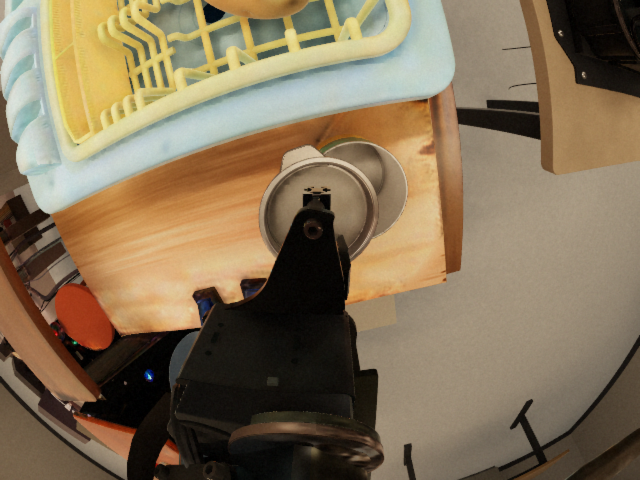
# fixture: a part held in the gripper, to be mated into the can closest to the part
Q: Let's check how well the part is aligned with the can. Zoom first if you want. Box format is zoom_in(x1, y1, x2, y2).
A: zoom_in(130, 60, 420, 350)
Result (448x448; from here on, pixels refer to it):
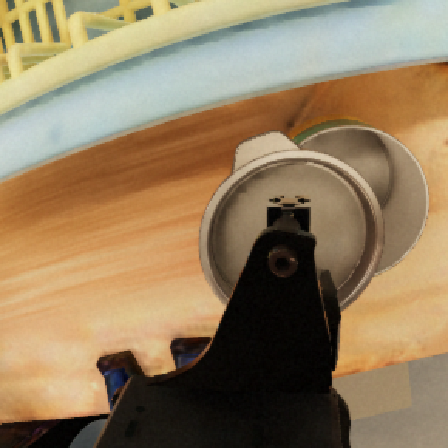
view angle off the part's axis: 22 degrees
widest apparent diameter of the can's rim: 157 px
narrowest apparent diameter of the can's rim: 148 px
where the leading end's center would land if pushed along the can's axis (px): (289, 225)
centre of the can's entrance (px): (351, 207)
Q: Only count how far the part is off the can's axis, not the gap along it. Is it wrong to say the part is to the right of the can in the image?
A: Yes
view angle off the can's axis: 19 degrees
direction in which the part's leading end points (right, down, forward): [-0.20, -0.41, 0.89]
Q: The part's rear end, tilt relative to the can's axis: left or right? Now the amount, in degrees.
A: right, 10 degrees
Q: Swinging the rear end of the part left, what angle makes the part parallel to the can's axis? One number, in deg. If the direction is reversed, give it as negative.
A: +10
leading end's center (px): (290, 237)
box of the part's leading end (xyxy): [210, 157, 365, 308]
